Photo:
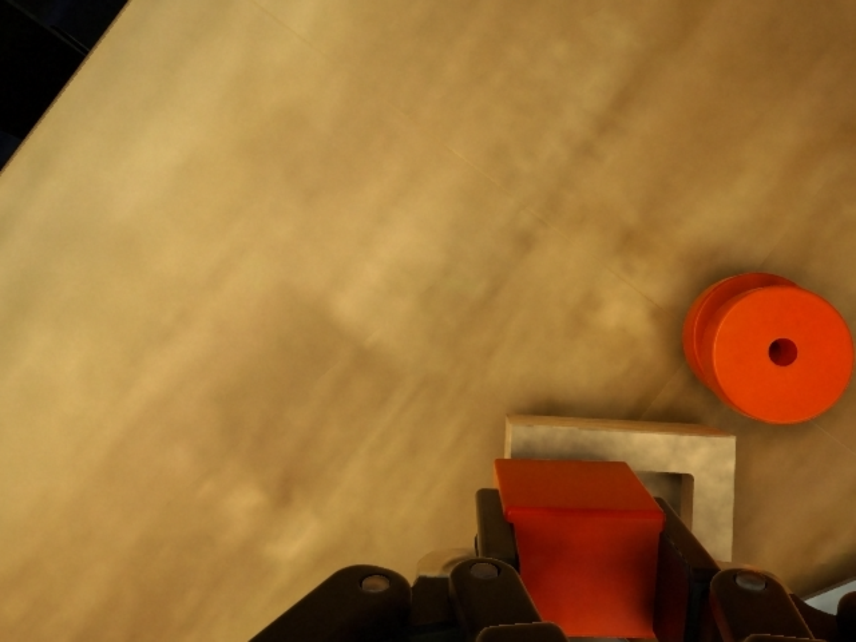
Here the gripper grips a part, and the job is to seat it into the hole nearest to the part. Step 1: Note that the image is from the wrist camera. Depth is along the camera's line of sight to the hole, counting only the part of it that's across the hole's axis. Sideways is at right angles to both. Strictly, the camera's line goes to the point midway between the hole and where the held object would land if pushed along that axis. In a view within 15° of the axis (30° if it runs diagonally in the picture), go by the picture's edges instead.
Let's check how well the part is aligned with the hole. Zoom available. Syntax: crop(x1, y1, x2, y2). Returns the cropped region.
crop(310, 122, 830, 642)
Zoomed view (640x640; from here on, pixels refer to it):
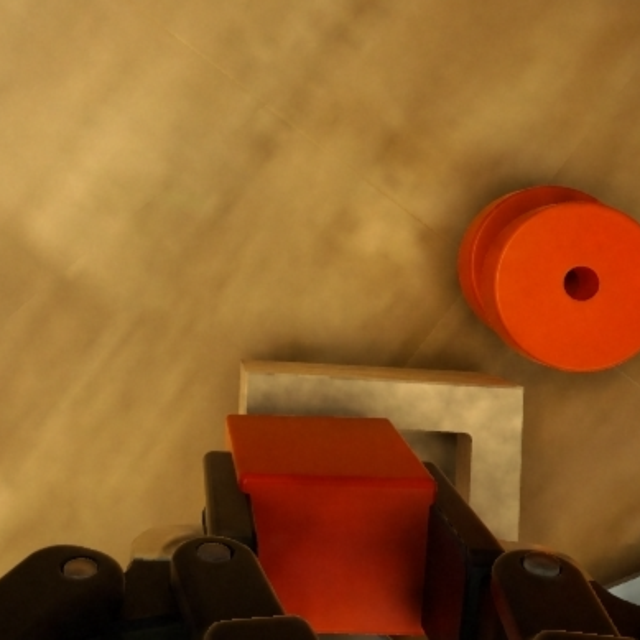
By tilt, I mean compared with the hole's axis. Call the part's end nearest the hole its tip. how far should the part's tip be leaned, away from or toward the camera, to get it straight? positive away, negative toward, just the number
+9°
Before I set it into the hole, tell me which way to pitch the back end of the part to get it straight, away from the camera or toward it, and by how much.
Toward the camera by 9°
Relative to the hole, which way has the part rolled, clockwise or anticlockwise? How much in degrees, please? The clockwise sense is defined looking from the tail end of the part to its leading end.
anticlockwise, 1°
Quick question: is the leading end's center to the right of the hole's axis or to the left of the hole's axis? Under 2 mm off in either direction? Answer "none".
left
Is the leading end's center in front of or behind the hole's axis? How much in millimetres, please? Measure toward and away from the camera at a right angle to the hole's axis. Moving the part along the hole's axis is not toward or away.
in front, 13.3 mm
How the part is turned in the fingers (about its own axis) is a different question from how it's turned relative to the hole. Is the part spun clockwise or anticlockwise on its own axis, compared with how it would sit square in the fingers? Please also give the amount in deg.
anticlockwise, 1°
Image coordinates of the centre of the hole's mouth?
[373, 509]
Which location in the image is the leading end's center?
[304, 481]
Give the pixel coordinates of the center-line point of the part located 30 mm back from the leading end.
[331, 551]
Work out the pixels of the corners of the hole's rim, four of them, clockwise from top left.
[283, 422], [472, 433], [466, 599], [276, 585]
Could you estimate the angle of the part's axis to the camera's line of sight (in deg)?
24°
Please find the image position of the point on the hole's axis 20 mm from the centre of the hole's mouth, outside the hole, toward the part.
[394, 539]
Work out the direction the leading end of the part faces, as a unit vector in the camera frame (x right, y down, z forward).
[0.03, -0.13, 0.99]
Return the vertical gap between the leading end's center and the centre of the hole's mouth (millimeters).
4.5 mm
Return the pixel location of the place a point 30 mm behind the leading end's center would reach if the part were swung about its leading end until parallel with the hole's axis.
[324, 524]
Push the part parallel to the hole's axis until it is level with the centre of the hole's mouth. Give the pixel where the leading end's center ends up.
[302, 475]
